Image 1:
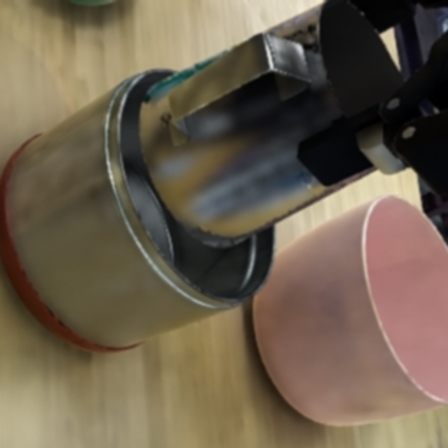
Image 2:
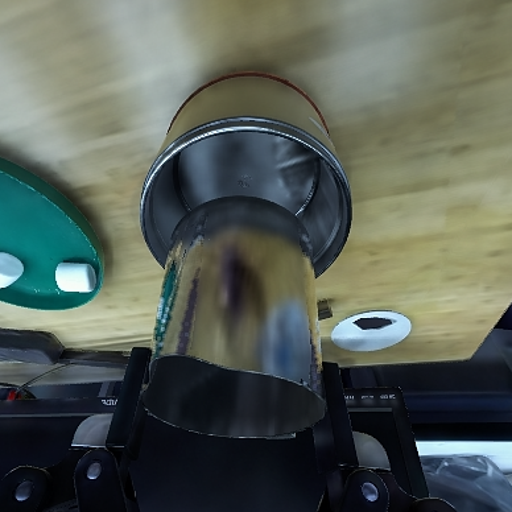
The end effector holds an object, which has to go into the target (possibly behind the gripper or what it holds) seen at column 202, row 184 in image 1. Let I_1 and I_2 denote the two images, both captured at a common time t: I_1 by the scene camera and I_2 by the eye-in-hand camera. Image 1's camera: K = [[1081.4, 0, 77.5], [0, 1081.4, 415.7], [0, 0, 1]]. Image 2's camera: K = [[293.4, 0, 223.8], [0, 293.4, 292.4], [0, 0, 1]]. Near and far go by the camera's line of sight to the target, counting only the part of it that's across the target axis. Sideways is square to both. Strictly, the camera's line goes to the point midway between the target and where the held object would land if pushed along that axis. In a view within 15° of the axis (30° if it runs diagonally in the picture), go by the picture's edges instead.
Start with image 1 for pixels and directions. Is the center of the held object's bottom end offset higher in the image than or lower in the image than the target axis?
Higher
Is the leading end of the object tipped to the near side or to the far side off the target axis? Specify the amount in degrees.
1 degree to the near side
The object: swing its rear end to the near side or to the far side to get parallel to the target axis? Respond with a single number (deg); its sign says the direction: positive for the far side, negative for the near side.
-1
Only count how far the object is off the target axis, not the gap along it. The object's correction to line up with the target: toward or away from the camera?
Away
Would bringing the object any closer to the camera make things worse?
Yes
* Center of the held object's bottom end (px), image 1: [197, 164]
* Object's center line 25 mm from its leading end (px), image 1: [242, 141]
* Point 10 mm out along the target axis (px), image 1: [219, 176]
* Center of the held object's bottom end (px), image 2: [239, 258]
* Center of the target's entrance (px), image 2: [242, 236]
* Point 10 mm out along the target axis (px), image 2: [242, 248]
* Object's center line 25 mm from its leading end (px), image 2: [237, 291]
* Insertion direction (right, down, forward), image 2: [0.07, -0.76, 0.64]
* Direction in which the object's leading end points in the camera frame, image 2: [0.07, -0.75, 0.65]
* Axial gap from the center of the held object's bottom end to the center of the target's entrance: 6 mm
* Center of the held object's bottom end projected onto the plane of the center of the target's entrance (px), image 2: [239, 251]
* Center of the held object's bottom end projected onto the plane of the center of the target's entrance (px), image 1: [187, 169]
